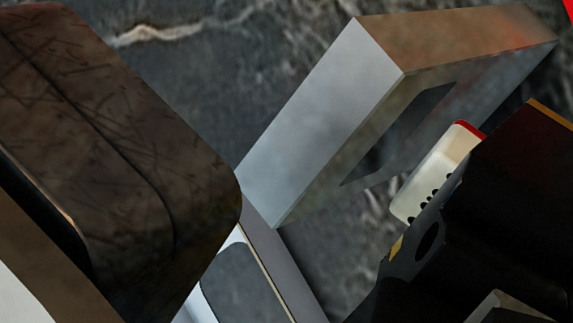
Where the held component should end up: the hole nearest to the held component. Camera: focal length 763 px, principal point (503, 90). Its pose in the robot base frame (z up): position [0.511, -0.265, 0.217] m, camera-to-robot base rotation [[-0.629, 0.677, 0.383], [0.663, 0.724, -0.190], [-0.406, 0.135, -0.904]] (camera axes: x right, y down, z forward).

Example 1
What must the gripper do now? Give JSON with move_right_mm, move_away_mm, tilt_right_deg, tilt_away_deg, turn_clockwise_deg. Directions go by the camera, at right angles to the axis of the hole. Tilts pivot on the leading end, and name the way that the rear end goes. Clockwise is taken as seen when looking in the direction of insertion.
{"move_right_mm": 0.5, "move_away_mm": 0.0, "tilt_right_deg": -13, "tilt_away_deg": -14, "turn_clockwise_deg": 21}

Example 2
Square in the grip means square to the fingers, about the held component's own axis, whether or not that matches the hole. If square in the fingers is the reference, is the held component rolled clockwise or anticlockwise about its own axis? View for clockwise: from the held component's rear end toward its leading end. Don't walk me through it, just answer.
Anticlockwise

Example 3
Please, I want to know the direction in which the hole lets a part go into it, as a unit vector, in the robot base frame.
[0.00, -1.00, 0.00]

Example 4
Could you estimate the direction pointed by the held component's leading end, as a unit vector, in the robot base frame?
[0.07, -0.95, 0.31]

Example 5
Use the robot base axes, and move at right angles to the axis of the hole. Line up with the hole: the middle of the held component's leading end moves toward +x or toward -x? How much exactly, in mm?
0.4 mm -x

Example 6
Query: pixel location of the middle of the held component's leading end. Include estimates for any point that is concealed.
(421, 163)

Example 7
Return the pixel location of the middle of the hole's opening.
(398, 133)

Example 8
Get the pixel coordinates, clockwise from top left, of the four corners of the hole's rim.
(421, 90), (458, 80), (378, 170), (336, 188)

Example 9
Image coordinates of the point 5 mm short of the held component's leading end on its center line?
(438, 176)

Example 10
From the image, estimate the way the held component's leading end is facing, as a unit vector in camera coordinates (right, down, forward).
[-0.80, -0.60, -0.08]

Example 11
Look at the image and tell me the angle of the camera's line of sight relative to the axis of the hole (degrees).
76.2

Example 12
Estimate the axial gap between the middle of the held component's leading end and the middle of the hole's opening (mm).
9.0

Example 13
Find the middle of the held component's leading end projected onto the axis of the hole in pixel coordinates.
(422, 162)

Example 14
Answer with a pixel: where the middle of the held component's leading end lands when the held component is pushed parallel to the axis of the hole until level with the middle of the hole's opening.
(396, 135)
